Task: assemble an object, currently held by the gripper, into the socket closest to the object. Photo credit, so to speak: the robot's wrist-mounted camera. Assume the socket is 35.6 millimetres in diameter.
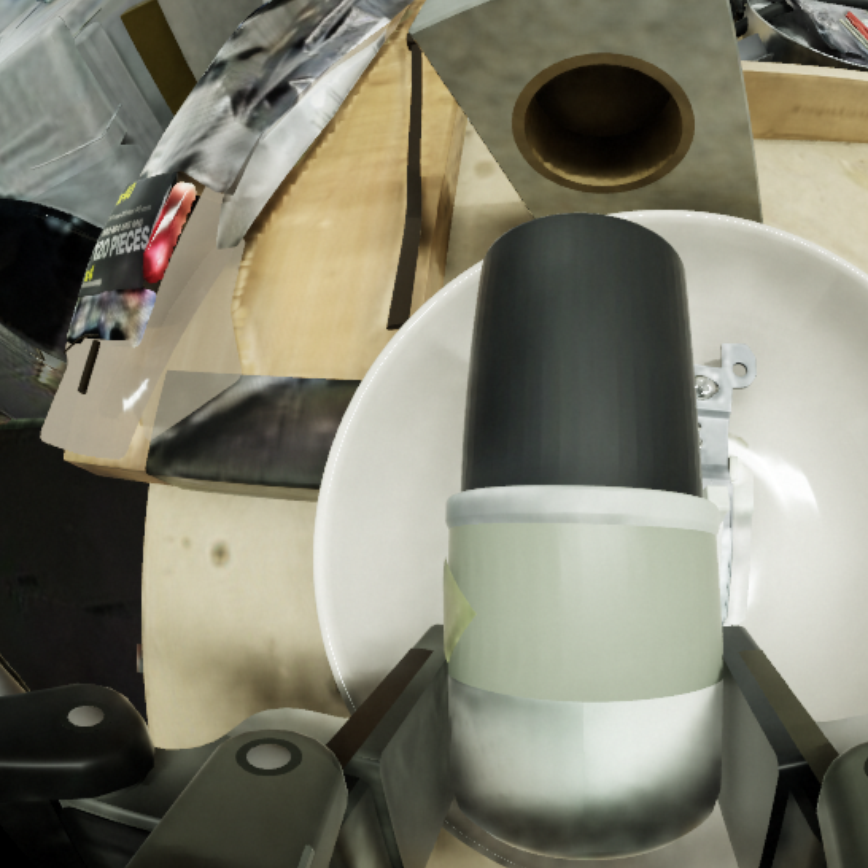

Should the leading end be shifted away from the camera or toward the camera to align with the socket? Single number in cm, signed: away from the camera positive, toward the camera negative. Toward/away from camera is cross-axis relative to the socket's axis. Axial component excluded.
0.34
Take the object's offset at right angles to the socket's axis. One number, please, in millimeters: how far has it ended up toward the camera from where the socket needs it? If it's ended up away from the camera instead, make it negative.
+3.4 mm
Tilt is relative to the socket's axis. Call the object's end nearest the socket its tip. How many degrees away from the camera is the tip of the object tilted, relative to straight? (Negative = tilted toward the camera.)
-3°
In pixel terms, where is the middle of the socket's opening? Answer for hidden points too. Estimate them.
x=603, y=130
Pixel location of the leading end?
x=582, y=271
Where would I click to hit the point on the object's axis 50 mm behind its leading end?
x=580, y=586
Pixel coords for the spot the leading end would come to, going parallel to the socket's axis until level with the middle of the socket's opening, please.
x=584, y=118
